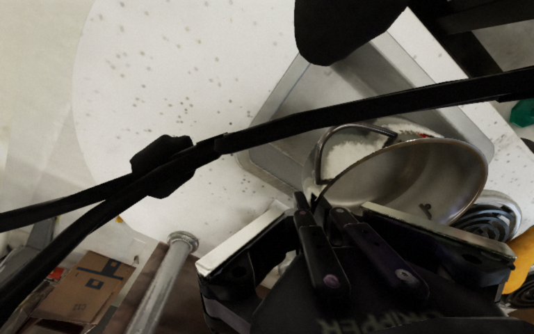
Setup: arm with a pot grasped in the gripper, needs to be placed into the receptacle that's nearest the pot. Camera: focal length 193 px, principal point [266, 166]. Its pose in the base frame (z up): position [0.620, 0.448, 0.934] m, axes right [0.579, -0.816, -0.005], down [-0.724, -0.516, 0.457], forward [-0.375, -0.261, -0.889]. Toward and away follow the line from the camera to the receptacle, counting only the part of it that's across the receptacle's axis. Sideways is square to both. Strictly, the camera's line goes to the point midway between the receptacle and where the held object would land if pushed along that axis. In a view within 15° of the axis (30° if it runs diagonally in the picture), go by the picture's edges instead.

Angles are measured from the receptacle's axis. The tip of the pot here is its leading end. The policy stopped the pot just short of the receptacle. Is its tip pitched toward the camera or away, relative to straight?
Its tip is pitched toward the camera.

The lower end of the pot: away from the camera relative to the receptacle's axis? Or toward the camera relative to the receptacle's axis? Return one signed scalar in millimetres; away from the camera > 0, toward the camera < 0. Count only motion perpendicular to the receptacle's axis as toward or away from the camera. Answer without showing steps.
-14.6

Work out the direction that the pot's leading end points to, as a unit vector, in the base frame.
[0.09, 0.15, -0.98]

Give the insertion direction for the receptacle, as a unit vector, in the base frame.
[0.00, 0.00, -1.00]

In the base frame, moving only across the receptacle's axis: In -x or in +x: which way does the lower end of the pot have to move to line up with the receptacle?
+x

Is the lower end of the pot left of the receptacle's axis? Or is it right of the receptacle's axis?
Left

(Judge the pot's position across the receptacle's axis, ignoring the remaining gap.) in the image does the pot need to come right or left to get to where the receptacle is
right

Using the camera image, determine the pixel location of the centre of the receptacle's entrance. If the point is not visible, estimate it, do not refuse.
[363, 157]

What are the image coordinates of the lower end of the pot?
[356, 165]

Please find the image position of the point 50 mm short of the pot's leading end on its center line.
[383, 201]

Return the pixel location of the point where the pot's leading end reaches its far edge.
[381, 188]

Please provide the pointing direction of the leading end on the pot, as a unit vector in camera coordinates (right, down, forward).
[-0.06, -0.59, 0.80]

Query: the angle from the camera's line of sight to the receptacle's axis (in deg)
35 degrees

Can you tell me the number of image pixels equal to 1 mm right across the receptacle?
0.9

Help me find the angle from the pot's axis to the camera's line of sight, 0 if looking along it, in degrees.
45 degrees

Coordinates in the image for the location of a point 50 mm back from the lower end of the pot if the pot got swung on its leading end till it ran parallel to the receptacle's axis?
[382, 193]

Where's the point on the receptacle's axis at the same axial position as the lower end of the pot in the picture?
[373, 167]
